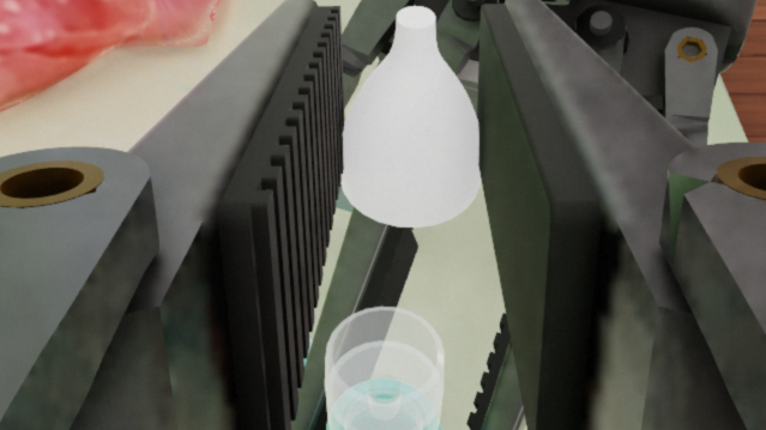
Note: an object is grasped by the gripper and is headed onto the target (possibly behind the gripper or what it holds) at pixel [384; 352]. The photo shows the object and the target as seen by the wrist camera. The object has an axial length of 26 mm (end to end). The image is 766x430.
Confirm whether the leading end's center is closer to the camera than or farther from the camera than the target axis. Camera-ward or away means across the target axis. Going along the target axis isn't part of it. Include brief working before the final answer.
Leading end at [410, 176], target at [384, 352]
Gap along the axis ≈ 32.8 mm
Pushed straight on, it lands at [405, 317]
Its miss has a component of 35.7 px farther from the camera
Scale that way ≈ 5.02 px/mm
Offset = 35.7 / 5.02 = 7.1 mm
So: Farther

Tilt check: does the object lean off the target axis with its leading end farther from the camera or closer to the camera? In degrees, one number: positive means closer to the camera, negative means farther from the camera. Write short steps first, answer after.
If it were straight, the object would be seen about 46° from end-on
It's seen about 45° from end-on
Its tail end leans 46 - 45 = 1° closer to the camera, so its leading end points farther from the camera
So: -1
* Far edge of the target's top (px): [386, 304]
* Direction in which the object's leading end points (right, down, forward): [0.00, 0.67, 0.74]
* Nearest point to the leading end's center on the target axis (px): [385, 212]
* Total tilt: 1°
